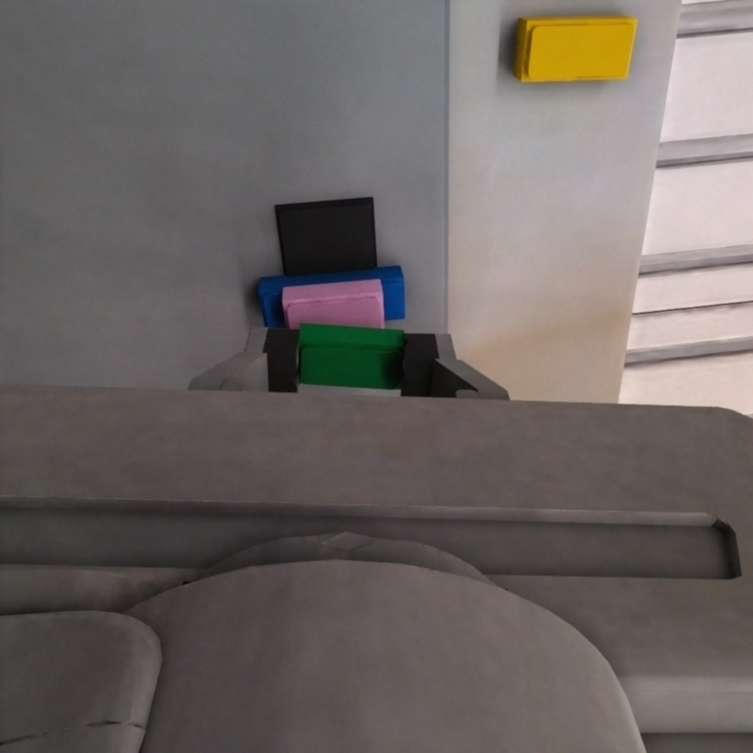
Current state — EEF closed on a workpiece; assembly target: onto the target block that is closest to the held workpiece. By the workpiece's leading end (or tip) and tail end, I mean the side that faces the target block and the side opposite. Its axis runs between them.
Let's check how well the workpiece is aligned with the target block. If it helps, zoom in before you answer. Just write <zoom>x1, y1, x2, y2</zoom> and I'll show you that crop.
<zoom>190, 220, 420, 450</zoom>
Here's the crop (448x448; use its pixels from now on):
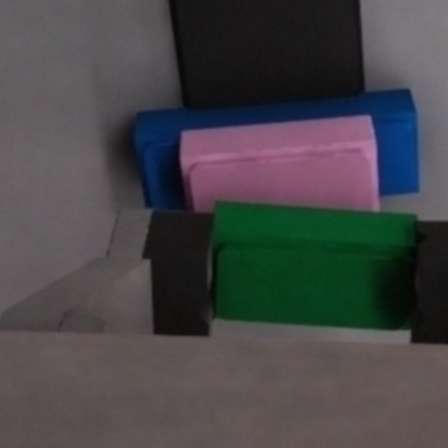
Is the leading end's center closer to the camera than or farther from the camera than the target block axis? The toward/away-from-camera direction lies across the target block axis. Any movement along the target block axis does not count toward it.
farther
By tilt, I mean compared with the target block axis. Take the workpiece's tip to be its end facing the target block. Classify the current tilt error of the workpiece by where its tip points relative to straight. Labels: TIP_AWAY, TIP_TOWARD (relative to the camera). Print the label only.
TIP_TOWARD
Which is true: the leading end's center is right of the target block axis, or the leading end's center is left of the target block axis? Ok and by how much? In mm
4.2 mm right
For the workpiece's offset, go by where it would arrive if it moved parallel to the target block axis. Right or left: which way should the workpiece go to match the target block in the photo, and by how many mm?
Left, 4.2 mm
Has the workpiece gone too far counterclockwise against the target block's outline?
No
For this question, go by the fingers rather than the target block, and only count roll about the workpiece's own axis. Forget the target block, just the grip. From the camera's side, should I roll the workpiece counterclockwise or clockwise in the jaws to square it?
counterclockwise
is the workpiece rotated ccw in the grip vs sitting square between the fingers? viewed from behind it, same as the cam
no
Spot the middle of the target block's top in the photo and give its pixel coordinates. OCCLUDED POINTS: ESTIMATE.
(282, 197)
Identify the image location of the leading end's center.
(313, 249)
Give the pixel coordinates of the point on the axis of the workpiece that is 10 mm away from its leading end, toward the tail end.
(312, 284)
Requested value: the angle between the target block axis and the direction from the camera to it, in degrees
29
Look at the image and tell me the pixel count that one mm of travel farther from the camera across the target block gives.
5.3
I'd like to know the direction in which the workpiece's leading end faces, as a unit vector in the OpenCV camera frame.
[-0.01, -0.58, 0.82]
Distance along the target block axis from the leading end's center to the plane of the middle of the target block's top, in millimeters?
10.7 mm
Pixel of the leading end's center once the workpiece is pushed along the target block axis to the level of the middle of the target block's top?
(310, 216)
